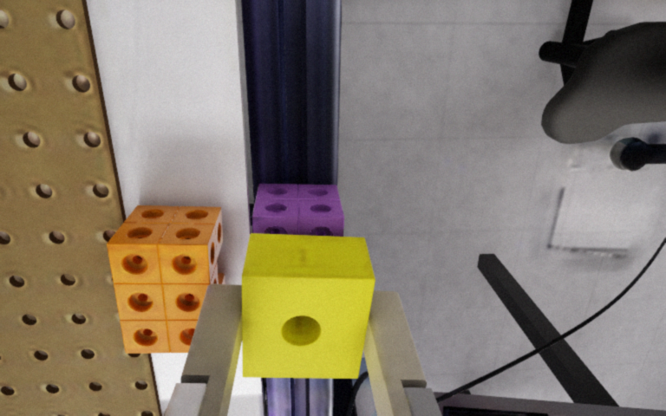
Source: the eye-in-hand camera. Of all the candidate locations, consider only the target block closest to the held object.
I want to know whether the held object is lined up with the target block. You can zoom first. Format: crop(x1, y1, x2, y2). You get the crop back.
crop(190, 200, 390, 400)
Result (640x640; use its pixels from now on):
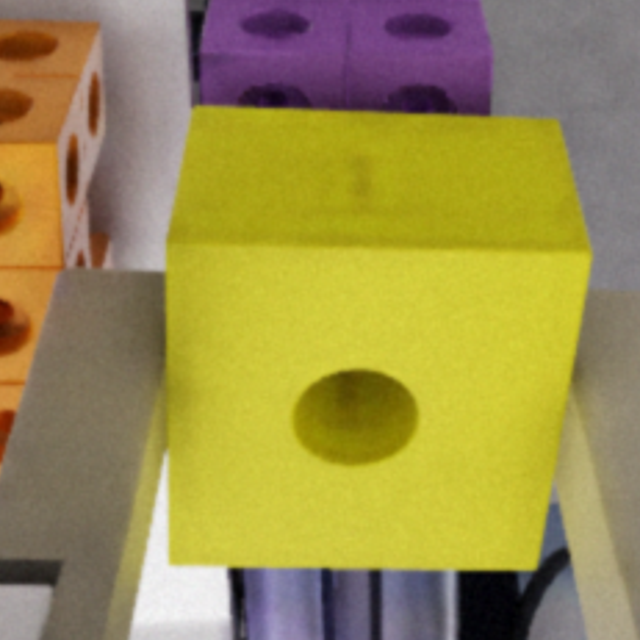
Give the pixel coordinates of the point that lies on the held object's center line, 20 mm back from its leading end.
[368, 364]
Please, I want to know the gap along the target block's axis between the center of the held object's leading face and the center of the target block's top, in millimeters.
8.6
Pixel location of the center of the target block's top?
[343, 234]
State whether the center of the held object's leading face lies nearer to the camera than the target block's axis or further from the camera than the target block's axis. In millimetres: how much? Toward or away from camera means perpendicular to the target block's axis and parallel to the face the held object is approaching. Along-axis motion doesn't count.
0.2 mm further
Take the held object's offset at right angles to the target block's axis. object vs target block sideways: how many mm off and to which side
3.1 mm, right
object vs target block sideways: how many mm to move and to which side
3.1 mm, left
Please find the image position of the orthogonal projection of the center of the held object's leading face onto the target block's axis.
[344, 268]
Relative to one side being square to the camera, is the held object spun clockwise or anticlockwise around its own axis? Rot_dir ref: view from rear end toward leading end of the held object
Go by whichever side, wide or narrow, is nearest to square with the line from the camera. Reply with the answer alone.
Clockwise
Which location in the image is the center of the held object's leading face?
[366, 268]
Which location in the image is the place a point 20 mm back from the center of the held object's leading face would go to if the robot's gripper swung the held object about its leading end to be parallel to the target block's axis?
[370, 357]
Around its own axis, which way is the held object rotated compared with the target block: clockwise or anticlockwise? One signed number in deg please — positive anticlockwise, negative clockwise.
-2
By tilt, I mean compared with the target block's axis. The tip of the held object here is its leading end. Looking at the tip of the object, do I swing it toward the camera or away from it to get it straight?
Away
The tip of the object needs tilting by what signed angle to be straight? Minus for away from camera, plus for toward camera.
-3°
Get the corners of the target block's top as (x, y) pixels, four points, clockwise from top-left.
[195, 49], [496, 52], [473, 395], [205, 399]
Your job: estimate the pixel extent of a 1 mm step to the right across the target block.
6.8
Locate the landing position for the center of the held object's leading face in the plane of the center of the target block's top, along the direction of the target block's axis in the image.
[365, 235]
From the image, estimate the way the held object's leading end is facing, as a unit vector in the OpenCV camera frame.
[-0.07, -0.46, 0.88]
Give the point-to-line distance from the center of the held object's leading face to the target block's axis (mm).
3.1
